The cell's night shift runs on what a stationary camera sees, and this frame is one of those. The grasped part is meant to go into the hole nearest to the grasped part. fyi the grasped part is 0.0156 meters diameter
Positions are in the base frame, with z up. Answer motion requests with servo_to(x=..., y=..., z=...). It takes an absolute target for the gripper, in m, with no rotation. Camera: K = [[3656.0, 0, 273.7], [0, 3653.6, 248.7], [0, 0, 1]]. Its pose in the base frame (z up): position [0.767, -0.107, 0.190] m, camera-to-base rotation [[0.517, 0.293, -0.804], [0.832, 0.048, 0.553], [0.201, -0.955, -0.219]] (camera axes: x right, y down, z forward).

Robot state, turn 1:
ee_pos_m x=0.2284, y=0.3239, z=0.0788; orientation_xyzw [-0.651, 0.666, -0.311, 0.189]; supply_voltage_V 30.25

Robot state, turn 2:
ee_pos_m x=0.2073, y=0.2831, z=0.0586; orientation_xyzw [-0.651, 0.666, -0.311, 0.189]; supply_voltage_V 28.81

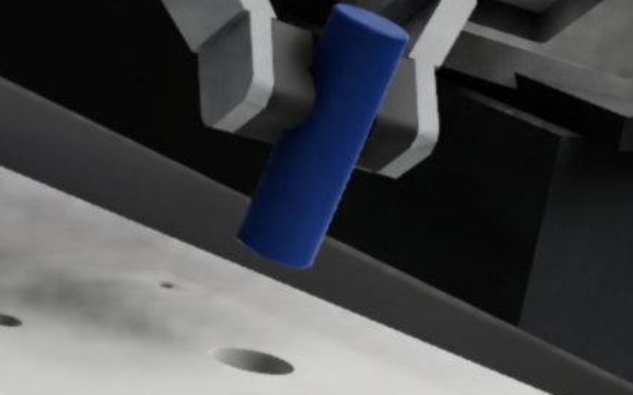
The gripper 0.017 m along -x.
servo_to(x=0.1903, y=0.2831, z=0.0586)
